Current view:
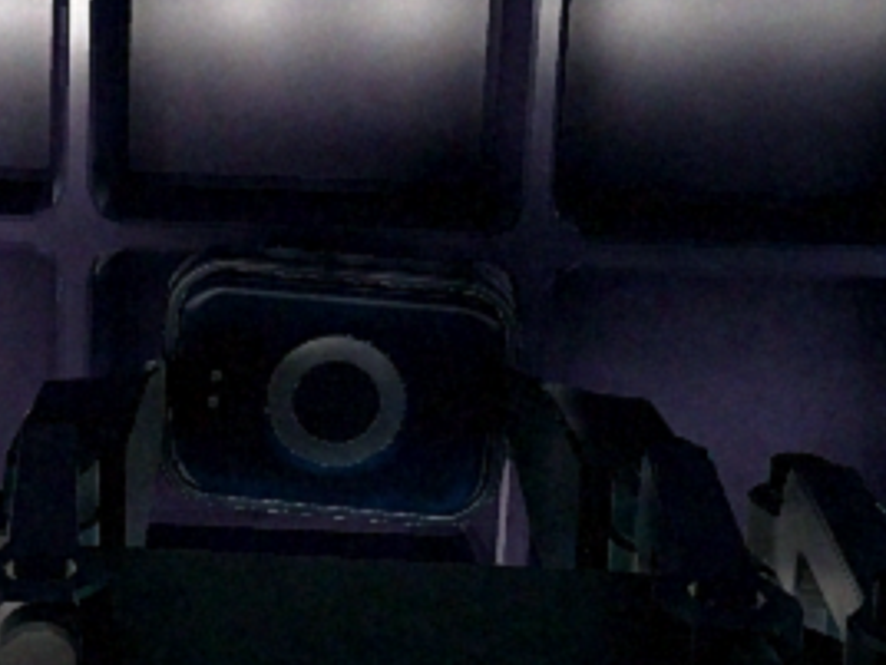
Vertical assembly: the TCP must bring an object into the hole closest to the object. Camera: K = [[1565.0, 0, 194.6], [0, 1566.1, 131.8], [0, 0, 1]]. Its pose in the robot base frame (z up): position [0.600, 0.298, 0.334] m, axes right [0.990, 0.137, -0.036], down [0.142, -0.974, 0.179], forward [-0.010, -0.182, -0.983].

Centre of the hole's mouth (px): (296, 423)
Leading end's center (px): (333, 374)
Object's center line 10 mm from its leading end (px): (335, 400)
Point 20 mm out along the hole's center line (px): (300, 472)
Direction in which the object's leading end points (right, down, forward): [0.05, -0.22, 0.97]
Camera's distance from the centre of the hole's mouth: 25.7 cm
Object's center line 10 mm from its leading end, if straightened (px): (337, 398)
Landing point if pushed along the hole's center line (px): (328, 343)

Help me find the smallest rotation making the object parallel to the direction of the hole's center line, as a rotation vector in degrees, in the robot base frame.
[-3, 1, 0]

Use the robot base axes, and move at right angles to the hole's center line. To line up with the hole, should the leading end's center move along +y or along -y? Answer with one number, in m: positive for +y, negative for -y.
-0.0140

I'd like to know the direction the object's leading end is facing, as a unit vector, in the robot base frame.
[0.01, 0.04, -1.00]

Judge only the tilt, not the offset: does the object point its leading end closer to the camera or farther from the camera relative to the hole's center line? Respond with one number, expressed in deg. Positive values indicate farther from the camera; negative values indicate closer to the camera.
-2

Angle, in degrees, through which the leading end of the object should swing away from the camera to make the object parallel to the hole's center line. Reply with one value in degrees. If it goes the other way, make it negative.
2

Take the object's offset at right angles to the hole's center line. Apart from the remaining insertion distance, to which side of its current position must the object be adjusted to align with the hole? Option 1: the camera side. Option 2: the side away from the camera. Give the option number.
2

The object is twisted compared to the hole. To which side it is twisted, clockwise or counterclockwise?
Clockwise

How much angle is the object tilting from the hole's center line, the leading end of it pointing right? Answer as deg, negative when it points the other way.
1
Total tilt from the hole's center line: 3 degrees
